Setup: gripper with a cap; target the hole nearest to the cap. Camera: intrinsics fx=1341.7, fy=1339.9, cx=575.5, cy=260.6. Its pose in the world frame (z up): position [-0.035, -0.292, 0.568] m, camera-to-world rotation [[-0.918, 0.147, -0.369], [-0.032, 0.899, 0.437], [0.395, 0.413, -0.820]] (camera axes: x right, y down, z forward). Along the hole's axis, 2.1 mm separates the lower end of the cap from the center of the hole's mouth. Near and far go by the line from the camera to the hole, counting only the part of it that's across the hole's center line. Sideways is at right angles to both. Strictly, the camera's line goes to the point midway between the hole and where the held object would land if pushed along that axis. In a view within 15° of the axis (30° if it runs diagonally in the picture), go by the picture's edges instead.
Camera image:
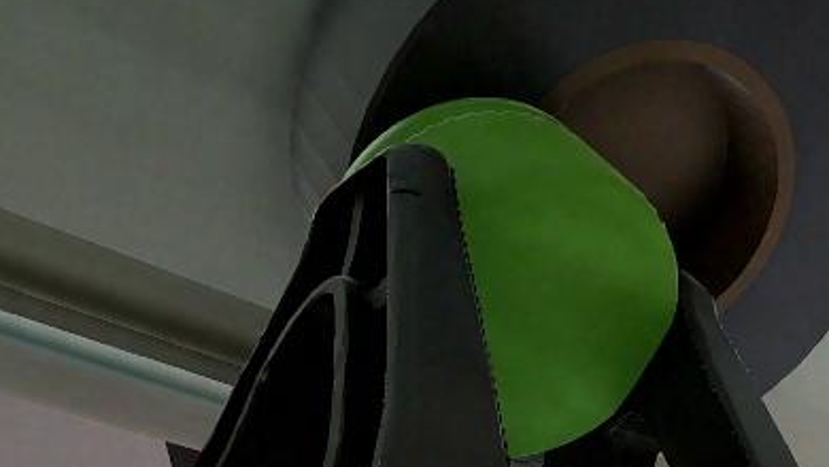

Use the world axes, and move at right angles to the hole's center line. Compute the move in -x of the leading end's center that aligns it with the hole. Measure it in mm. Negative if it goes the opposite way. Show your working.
Move right ≈ 15.6 mm, along [-0.75, -0.66, 0.00]
Move away from the camera ≈ 14.1 mm, along [-0.66, 0.75, 0.00]
x: 15.6 × -0.75 + 14.1 × -0.66 = -21.0 mm
=> 21.0

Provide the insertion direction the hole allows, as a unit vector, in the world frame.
[0.00, 0.00, -1.00]

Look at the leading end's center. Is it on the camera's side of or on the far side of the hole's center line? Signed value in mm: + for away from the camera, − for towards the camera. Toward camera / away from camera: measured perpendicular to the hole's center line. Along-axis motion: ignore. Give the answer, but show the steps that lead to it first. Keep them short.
Leading end at (466, 238), hole at (647, 205)
Gap along the axis ≈ 2.1 mm
Pushed straight in, it lands at (459, 230)
Its miss has a component of 114.5 px towards the camera
Scale that way ≈ 8.13 px/mm
Offset = 114.5 / 8.13 = 14.1 mm
=> -14.1

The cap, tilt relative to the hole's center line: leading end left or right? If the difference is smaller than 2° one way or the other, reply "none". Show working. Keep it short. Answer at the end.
Leading end at (466, 238)
10 mm back along its center line: (502, 281)
If it were straight, that would be at (501, 281)
The difference has a component of 0.8 px right
At about 10.75 px/mm, that's 0.8 / 10.75 = 0.1 mm
Its tail end leans asin(0.1 / 10) = 1° that way, so its leading end points left
=> none

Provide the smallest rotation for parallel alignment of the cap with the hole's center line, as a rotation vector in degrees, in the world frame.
[0, 1, 0]

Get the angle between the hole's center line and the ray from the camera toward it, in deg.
35°

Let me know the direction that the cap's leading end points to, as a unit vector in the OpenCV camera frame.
[-0.40, -0.41, 0.82]

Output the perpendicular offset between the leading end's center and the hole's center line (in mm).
21.0 mm
